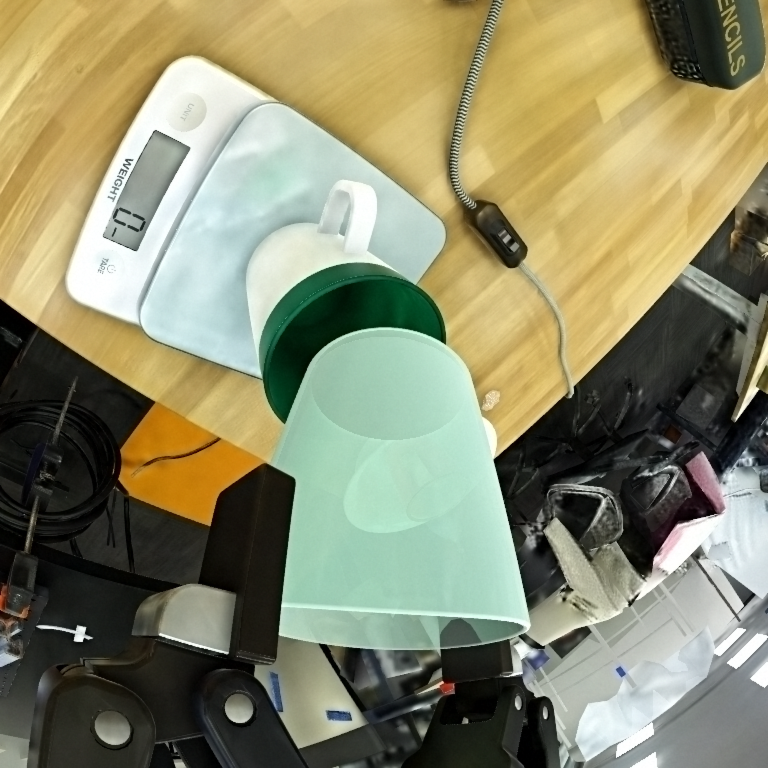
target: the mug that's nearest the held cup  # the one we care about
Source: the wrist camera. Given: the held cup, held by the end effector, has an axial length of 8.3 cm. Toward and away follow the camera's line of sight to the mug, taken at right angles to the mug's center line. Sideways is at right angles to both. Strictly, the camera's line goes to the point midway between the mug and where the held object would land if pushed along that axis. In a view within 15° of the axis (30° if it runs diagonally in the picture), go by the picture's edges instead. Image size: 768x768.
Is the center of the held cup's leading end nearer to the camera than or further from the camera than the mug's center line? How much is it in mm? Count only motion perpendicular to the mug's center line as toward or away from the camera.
2 mm further
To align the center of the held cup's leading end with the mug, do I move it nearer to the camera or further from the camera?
Nearer
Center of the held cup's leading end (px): (388, 389)
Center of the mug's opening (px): (361, 368)
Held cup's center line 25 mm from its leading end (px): (385, 448)
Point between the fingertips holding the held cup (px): (381, 519)
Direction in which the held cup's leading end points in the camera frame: [0.04, -0.73, 0.68]
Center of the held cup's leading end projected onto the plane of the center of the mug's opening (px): (371, 366)
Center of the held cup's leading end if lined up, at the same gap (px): (377, 392)
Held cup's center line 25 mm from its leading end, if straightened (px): (420, 436)
